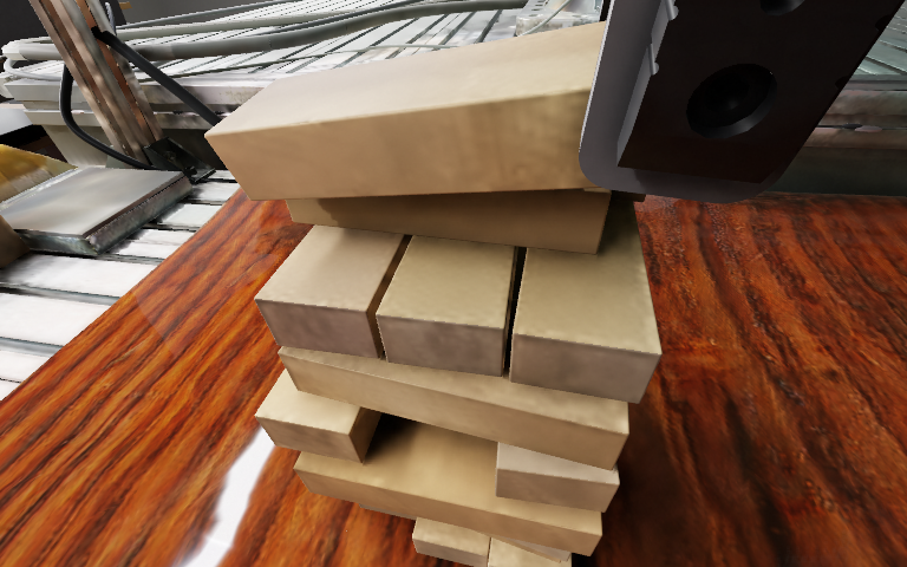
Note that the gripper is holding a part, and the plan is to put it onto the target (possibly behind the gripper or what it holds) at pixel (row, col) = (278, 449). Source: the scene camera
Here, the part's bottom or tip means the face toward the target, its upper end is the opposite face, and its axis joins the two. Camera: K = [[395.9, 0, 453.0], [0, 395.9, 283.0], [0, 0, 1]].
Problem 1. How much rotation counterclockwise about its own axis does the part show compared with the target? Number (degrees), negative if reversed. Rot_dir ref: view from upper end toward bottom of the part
0
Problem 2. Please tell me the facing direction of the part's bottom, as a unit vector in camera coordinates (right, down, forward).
[0.23, 0.67, 0.70]
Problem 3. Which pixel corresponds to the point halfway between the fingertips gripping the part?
(672, 73)
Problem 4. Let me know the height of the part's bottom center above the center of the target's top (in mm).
21.1
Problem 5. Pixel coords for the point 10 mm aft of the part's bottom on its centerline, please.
(417, 107)
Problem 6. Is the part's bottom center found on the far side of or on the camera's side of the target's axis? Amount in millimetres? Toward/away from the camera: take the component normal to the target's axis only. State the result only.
11.4 mm to the far side
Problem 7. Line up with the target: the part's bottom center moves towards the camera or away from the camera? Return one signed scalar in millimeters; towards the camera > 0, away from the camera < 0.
11.4
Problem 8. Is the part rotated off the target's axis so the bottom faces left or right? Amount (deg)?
11 degrees right
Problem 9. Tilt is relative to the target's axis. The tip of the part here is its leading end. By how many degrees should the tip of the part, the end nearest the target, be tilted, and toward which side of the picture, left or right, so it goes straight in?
11° to the left
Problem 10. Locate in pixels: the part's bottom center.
(432, 157)
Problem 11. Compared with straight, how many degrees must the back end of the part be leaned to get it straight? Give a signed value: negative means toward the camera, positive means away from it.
+5°
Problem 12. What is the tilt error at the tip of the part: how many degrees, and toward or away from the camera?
5° away from the camera
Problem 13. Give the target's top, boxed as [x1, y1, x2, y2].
[366, 236, 521, 334]
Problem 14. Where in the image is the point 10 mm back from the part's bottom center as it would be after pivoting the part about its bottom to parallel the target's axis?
(427, 103)
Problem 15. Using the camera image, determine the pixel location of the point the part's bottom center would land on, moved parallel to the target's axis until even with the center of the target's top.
(440, 246)
